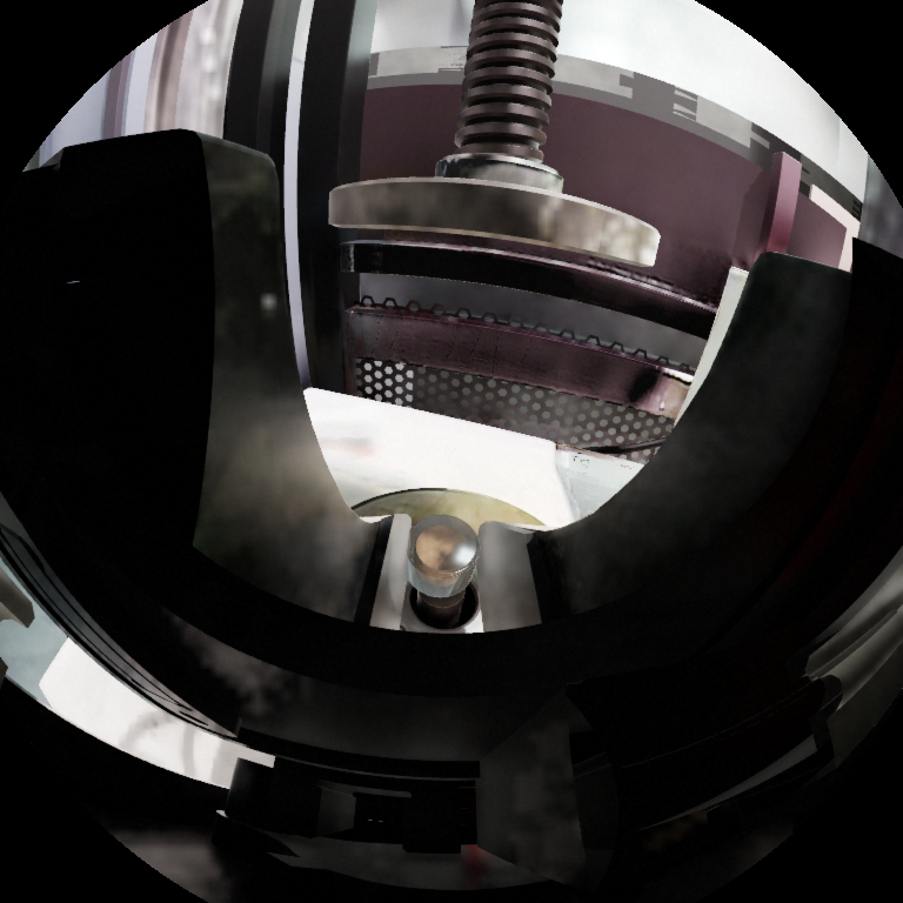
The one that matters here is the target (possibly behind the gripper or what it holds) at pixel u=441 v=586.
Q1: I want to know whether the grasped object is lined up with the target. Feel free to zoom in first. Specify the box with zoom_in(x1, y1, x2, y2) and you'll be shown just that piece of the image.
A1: zoom_in(360, 520, 480, 640)
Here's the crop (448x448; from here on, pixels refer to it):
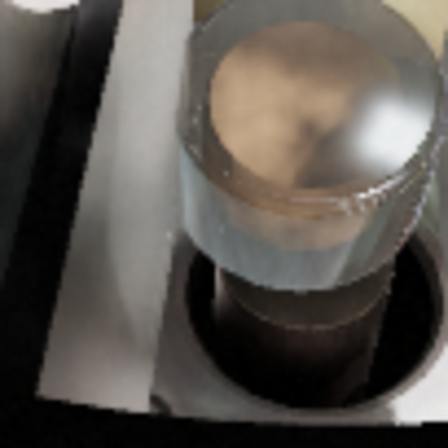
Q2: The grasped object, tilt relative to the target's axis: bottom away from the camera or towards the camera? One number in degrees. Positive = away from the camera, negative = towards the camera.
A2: 5
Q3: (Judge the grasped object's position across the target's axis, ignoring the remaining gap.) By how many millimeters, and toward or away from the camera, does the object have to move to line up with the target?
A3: 2.1 mm toward the camera.
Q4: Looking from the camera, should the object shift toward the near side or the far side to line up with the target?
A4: Near side
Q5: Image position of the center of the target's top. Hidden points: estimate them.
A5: (306, 250)
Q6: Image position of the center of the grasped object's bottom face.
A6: (297, 177)
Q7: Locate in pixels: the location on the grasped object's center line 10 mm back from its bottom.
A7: (304, 126)
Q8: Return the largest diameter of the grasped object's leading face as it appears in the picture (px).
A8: 254
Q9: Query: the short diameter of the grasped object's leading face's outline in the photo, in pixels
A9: 219
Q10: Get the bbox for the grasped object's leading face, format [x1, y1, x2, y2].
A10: [170, 71, 423, 293]
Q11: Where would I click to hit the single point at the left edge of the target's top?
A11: (215, 239)
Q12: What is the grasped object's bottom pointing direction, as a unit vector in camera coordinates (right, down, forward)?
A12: [-0.09, 0.73, 0.68]
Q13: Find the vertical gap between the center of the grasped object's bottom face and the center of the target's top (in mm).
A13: 10.4
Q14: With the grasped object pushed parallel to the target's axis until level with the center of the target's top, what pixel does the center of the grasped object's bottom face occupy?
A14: (291, 231)
